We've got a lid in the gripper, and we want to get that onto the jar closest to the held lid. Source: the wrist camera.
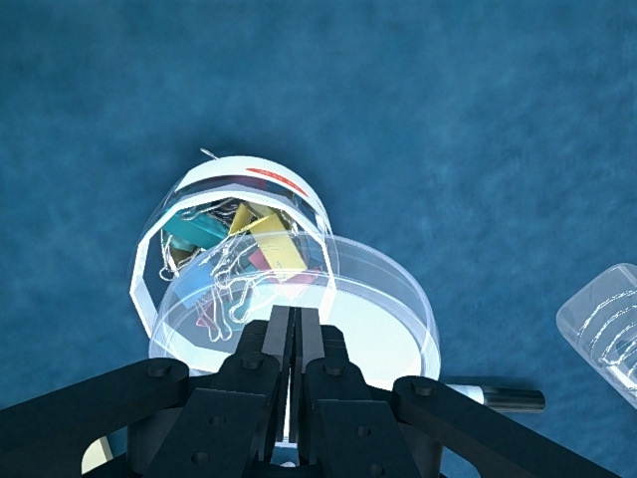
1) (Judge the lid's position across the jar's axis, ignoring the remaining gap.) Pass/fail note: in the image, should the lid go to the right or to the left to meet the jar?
To the left

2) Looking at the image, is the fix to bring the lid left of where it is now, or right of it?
The fix is to bring it left.

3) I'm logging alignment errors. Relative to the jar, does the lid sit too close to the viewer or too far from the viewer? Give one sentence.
It sits too close to the viewer.

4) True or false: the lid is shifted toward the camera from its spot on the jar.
True

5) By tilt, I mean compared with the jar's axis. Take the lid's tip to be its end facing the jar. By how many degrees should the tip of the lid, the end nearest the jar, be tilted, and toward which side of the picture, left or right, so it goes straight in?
4° to the left

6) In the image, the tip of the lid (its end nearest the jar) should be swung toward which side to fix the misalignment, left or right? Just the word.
left

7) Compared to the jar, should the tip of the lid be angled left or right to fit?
Left.

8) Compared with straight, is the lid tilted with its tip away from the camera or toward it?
It's tilted with its tip toward the camera.
